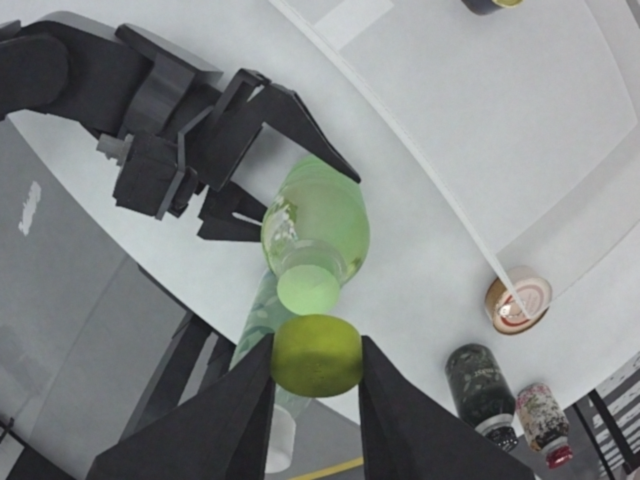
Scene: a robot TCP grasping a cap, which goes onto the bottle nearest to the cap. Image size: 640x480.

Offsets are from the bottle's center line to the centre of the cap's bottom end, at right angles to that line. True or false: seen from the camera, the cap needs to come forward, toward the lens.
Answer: True
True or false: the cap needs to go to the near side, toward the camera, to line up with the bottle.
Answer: True
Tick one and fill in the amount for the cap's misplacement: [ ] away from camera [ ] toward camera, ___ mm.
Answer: Away from camera, 3 mm
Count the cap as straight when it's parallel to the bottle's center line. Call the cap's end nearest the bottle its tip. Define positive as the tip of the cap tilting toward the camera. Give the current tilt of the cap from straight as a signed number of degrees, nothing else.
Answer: 6.9
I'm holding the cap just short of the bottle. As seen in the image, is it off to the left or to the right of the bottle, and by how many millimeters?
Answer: To the right, 5 mm
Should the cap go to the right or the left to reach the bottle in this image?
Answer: The left
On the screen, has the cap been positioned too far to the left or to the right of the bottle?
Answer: It has been positioned too far to the right.
